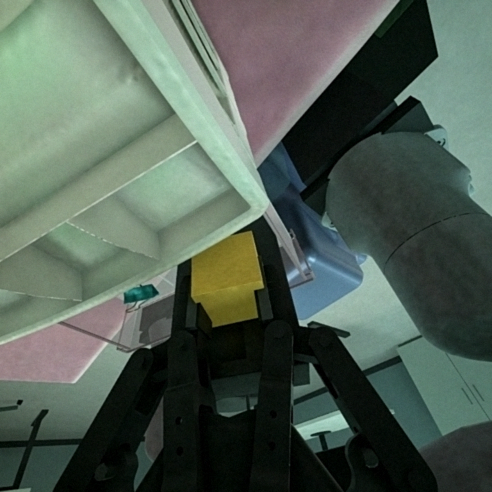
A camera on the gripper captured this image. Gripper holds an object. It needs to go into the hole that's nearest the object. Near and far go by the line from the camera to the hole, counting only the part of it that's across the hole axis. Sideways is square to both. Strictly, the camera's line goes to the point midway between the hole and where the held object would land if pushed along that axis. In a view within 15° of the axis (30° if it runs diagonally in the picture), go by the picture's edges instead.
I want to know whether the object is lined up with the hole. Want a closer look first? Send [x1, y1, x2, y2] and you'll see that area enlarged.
[120, 170, 350, 400]
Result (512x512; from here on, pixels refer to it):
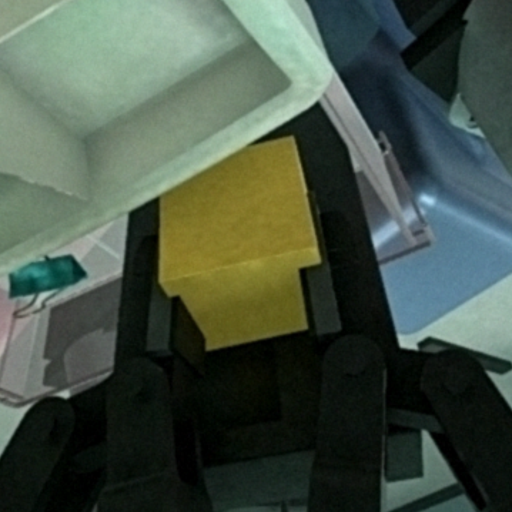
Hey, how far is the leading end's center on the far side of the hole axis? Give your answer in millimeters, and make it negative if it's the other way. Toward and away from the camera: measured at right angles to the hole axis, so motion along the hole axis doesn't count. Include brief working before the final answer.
Leading end at (262, 280), hole at (206, 359)
Gap along the axis ≈ 2.5 mm
Pushed straight in, it lands at (264, 284)
Its miss has a component of 36.1 px away from the camera
Scale that way ≈ 3.19 px/mm
Offset = 36.1 / 3.19 = 11.3 mm
=> +11.3
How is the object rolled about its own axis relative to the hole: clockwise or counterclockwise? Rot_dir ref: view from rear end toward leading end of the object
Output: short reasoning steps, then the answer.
Across its leading end, its midline runs from (202, 293) to (324, 266)
Matched to the hole, that would run from (201, 291) to (324, 267)
So it's rolled about 2° counterclockwise
=> counterclockwise
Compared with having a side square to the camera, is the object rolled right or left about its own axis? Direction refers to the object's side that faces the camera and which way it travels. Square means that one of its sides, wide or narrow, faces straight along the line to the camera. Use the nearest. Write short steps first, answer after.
Across its leading end, its midline runs from (202, 293) to (324, 266)
Square to the camera, that would run from (204, 305) to (320, 255)
So it's rolled about 13° left
=> left
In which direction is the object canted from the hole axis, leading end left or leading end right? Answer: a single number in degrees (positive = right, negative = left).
0
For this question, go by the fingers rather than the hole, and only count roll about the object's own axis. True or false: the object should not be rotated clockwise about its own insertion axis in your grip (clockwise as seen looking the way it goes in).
False
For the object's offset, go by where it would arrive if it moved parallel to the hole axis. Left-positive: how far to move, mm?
23.3 mm
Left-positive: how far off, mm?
-23.3 mm
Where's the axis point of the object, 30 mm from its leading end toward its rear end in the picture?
(236, 216)
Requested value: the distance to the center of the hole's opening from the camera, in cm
16.1 cm
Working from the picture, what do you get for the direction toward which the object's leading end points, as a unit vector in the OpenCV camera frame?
[0.19, 0.65, 0.73]
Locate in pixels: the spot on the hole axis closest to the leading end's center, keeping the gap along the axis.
(203, 355)
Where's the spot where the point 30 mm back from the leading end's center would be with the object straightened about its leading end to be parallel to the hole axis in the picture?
(236, 215)
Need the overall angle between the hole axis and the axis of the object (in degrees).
0°
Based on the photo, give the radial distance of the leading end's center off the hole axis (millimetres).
25.9 mm
